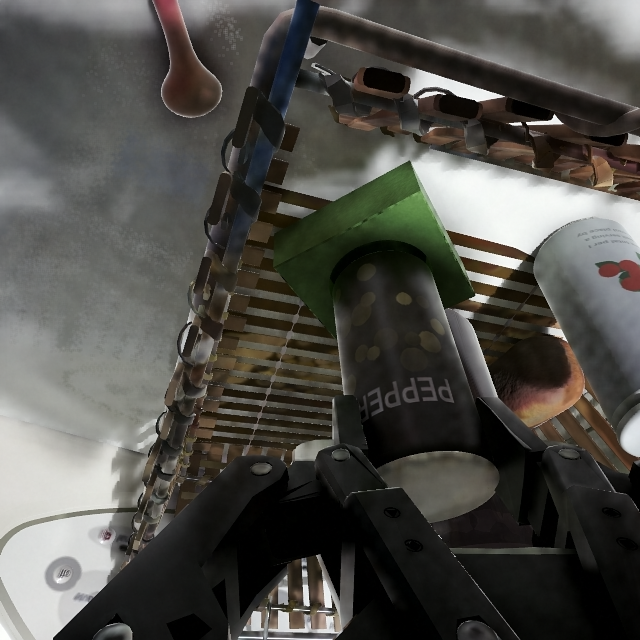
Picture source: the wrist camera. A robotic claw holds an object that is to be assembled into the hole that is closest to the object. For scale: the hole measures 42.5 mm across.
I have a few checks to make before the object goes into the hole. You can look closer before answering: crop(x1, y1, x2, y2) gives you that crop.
crop(160, 200, 510, 550)
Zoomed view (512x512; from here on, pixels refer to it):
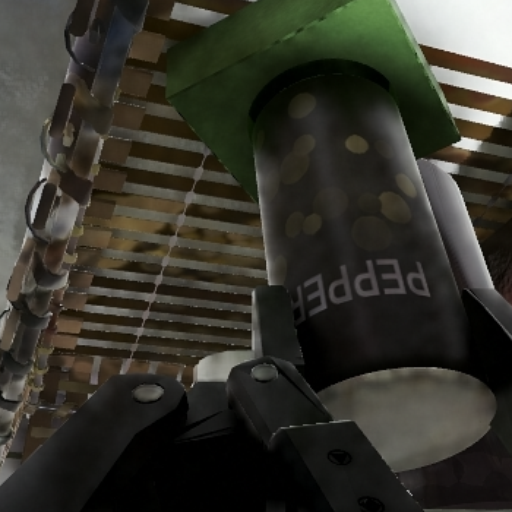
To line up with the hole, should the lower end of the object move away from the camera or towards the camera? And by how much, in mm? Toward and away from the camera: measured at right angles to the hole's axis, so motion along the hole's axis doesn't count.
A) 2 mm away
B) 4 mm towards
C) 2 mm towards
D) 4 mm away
C
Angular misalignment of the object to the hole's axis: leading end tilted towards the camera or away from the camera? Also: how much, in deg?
1.1° towards
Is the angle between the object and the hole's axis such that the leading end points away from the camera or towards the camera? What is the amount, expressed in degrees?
1.1° towards
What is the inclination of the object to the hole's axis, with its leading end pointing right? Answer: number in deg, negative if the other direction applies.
-1.0
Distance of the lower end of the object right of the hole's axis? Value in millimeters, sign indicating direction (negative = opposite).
0
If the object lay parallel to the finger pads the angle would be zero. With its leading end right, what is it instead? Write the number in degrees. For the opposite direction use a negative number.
-3.2
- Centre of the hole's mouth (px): (322, 120)
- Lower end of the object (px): (324, 127)
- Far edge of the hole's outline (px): (333, 173)
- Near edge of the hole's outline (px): (310, 59)
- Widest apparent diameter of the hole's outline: 154 px
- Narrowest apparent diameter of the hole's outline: 113 px
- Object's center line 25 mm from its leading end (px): (339, 191)
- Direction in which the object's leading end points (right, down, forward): [-0.07, -0.71, 0.71]
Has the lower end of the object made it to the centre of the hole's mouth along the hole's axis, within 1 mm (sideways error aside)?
Yes
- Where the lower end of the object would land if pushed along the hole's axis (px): (324, 125)
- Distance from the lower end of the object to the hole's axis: 2 mm
